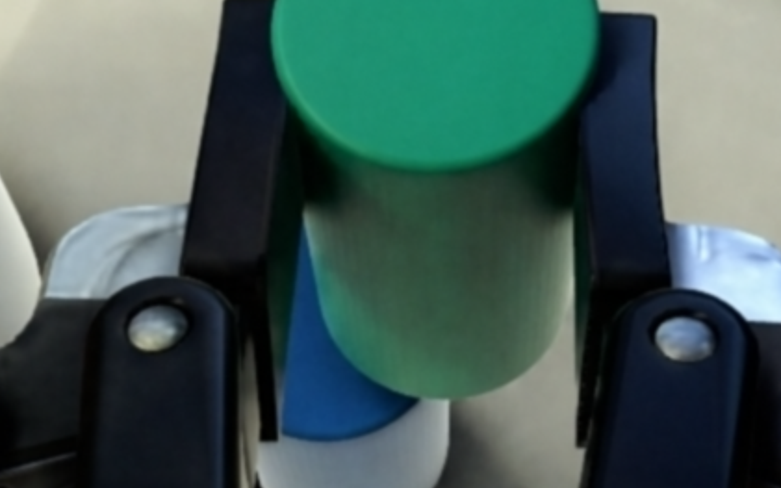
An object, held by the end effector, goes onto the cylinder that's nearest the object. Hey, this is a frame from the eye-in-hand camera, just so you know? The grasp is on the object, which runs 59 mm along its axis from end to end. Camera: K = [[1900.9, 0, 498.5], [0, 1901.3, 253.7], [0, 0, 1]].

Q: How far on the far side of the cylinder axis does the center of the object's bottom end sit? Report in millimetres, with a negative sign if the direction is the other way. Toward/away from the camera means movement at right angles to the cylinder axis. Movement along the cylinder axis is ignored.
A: 0.8
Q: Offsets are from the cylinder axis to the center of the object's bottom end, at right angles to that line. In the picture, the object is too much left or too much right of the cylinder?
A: Too much right
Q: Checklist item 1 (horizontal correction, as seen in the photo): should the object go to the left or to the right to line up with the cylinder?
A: Left
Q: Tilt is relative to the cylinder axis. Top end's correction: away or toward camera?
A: toward
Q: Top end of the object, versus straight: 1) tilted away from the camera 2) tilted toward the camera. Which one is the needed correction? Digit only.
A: 2
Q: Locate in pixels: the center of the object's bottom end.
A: (444, 284)
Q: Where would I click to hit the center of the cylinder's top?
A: (326, 319)
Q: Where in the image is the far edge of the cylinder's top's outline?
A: (315, 203)
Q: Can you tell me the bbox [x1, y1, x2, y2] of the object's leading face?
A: [319, 172, 570, 402]
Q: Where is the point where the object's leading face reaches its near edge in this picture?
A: (459, 402)
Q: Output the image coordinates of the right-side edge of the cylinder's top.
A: (450, 305)
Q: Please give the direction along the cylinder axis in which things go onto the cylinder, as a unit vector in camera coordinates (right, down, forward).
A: [-0.02, 0.33, 0.94]
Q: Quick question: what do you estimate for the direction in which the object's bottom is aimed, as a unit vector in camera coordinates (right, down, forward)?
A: [-0.01, 0.41, 0.91]
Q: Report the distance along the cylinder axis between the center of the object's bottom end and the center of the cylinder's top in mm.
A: 5.9 mm
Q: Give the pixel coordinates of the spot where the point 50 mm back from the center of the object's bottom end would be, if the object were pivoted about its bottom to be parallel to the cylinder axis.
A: (442, 114)
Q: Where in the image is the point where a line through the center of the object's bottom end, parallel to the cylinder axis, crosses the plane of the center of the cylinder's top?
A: (445, 299)
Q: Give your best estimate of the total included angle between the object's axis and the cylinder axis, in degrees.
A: 5°
